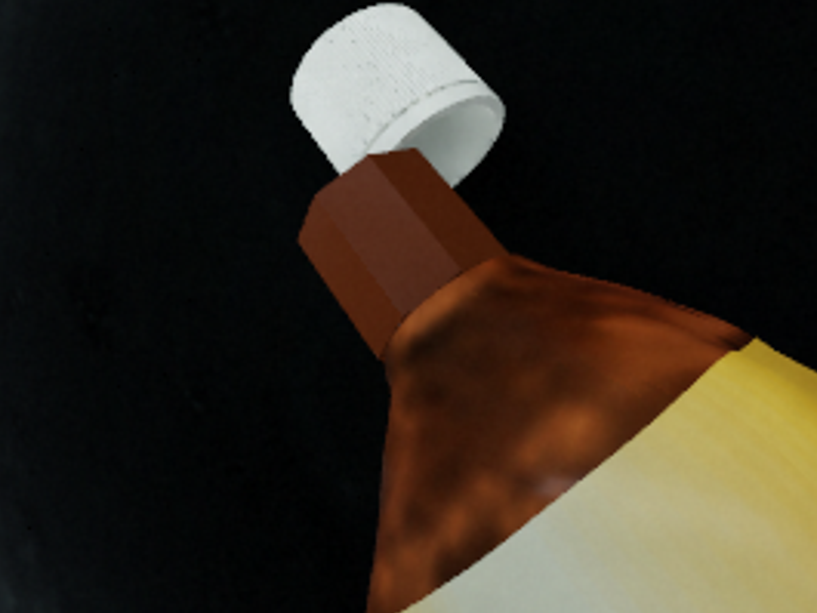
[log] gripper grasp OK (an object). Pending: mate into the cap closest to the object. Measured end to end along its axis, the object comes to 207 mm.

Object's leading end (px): (366, 205)
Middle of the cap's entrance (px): (437, 159)
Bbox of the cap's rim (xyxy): [376, 104, 495, 210]
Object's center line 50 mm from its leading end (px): (584, 481)
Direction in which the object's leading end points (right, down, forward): [-0.56, -0.66, 0.50]
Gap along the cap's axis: 4.2 mm
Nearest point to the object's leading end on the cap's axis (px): (452, 177)
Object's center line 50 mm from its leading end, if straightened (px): (579, 483)
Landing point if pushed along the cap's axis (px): (351, 185)
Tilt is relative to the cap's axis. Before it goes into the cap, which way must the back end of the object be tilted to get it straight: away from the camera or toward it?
The back end must be tilted 6° away from the camera.
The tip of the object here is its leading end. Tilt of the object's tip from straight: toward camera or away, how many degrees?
Away, 6°
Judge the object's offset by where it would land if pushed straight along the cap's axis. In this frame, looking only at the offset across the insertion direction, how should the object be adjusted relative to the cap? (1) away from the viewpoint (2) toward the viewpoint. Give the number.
1
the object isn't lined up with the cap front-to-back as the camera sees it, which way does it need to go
back, away from the camera
